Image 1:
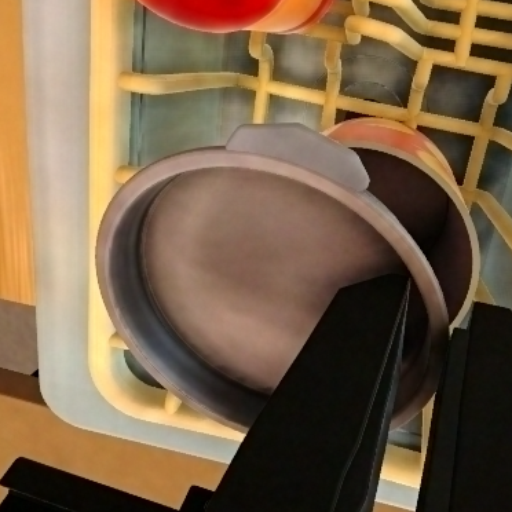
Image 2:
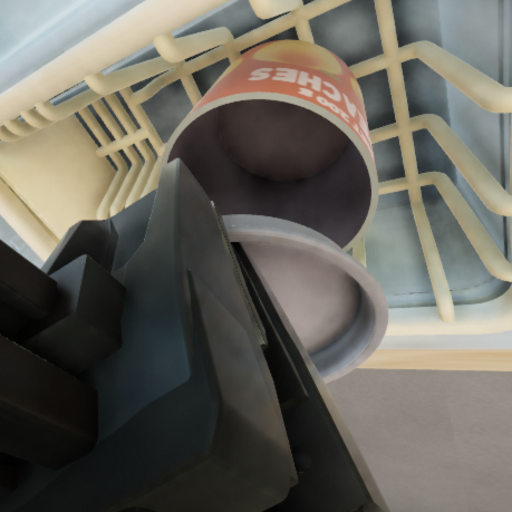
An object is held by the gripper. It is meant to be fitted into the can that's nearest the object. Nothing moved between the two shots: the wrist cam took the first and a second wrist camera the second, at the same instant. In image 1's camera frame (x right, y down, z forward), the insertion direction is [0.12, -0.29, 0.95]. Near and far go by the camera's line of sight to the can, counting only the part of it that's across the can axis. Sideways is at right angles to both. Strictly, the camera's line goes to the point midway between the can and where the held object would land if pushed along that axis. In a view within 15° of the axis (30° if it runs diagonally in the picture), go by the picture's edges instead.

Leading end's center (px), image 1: (279, 293)
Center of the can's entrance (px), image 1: (352, 263)
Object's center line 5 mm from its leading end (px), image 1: (269, 310)
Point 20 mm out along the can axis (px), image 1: (339, 302)
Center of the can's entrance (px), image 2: (260, 198)
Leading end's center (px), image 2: (240, 303)
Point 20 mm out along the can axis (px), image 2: (247, 244)
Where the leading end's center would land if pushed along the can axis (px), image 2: (259, 228)
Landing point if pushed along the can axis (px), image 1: (311, 238)
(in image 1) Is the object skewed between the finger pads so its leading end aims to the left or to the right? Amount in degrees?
Left, 2 degrees
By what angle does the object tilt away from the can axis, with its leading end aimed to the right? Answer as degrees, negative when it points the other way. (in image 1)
1
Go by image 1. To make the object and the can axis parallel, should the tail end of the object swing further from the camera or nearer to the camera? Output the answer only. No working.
Nearer
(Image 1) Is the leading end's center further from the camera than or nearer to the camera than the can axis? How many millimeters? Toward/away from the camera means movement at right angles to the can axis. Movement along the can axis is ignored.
Nearer, 1.8 mm
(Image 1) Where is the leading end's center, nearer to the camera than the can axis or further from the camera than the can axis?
Nearer
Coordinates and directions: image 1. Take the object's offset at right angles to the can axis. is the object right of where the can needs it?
no
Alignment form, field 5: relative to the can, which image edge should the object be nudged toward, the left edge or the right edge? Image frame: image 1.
Right edge
